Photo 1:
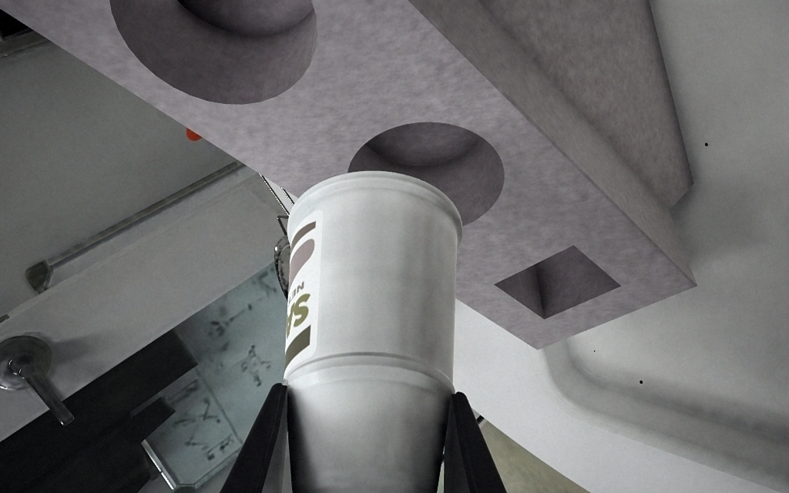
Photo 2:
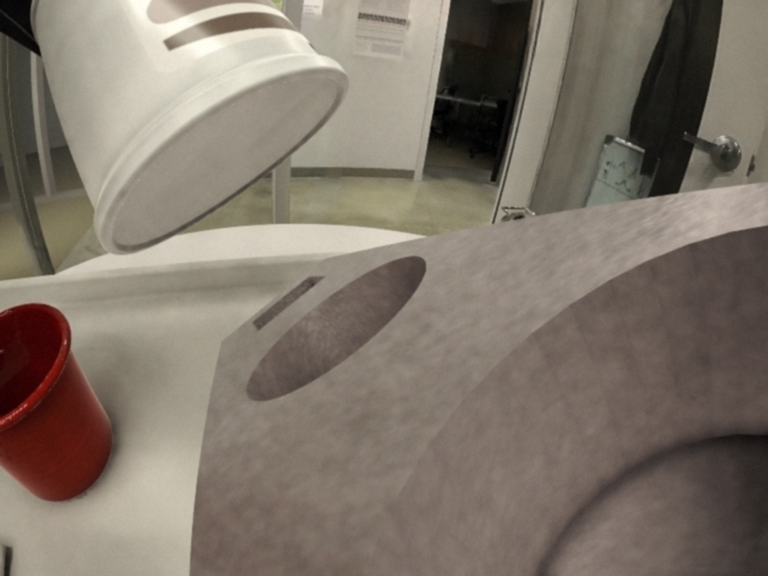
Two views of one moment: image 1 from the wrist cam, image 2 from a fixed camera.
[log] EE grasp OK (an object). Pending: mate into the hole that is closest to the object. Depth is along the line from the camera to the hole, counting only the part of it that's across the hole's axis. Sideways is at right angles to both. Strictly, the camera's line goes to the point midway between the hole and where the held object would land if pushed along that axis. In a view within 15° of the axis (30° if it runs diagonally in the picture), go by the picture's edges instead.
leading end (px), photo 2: [230, 169]
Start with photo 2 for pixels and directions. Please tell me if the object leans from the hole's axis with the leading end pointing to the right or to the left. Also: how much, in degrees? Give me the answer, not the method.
left, 1°
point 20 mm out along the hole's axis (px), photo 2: [278, 251]
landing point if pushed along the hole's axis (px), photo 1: [378, 141]
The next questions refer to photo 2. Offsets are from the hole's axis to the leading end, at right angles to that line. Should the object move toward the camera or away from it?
away
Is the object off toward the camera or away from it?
toward
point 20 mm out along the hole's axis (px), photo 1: [427, 230]
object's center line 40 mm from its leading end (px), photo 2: [133, 13]
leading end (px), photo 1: [375, 230]
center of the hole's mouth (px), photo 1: [425, 183]
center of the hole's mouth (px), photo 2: [331, 321]
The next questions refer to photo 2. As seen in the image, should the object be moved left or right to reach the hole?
Left
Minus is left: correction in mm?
-1.6 mm
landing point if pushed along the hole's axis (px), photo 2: [358, 344]
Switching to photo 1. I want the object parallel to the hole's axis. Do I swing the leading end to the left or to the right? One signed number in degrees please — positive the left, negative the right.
0
